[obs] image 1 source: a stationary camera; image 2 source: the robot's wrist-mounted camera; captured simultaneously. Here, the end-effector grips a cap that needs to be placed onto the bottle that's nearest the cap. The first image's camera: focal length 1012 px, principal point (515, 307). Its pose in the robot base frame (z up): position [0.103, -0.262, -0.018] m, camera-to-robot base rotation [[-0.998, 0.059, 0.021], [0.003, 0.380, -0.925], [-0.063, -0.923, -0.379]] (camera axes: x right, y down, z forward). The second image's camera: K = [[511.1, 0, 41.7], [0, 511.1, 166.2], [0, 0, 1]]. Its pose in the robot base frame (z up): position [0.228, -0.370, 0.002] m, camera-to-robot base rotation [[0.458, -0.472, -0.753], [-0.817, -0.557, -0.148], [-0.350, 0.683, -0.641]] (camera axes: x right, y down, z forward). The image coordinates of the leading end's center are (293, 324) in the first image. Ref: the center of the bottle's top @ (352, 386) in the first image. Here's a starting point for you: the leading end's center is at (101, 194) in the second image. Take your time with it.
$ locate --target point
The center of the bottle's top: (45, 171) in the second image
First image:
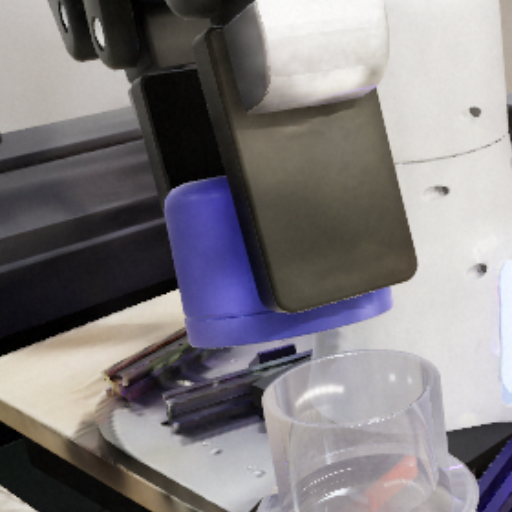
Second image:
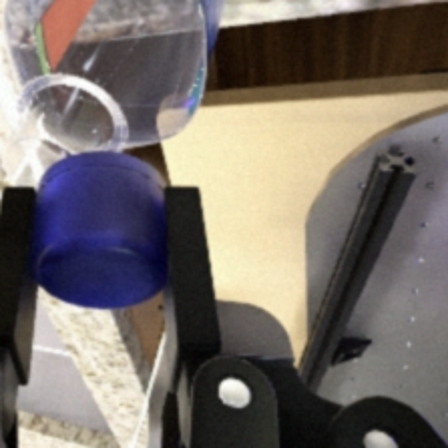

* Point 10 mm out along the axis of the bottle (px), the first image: (343, 321)
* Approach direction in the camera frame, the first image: [0.06, 0.92, 0.38]
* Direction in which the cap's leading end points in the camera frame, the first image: [0.16, 0.98, 0.14]
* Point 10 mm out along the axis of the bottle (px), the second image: (31, 199)
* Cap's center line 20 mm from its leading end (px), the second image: (99, 268)
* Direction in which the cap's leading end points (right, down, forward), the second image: [0.09, -0.75, 0.66]
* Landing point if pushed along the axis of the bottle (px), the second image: (106, 180)
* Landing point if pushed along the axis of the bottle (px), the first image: (298, 353)

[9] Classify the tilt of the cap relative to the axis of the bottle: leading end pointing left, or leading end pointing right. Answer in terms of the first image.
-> Right

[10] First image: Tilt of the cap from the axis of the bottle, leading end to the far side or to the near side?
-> Near side

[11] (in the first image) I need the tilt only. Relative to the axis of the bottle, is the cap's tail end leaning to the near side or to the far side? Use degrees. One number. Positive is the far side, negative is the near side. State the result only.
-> +15

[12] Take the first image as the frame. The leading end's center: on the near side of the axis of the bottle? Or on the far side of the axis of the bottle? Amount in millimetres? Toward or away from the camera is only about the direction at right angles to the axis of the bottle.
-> Far side, 15 mm

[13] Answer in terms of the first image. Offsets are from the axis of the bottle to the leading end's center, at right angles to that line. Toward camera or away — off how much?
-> 15 mm away from the camera.
